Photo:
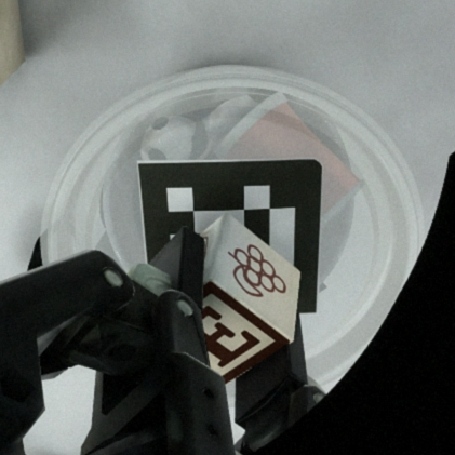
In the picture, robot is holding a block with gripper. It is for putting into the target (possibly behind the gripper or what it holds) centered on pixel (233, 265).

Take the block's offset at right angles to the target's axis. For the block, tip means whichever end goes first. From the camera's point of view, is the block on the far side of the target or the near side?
The near side
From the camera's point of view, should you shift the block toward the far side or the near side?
The far side
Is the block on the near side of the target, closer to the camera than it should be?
Yes
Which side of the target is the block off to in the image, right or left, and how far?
Left, 1 mm
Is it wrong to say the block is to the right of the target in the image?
Yes
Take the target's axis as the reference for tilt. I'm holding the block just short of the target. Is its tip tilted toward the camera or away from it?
Toward the camera.
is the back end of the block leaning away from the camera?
yes
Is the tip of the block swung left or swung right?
It's swung right.
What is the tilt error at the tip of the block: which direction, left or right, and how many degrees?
Right, 10°
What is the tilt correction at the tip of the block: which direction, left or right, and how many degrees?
Left, 10°
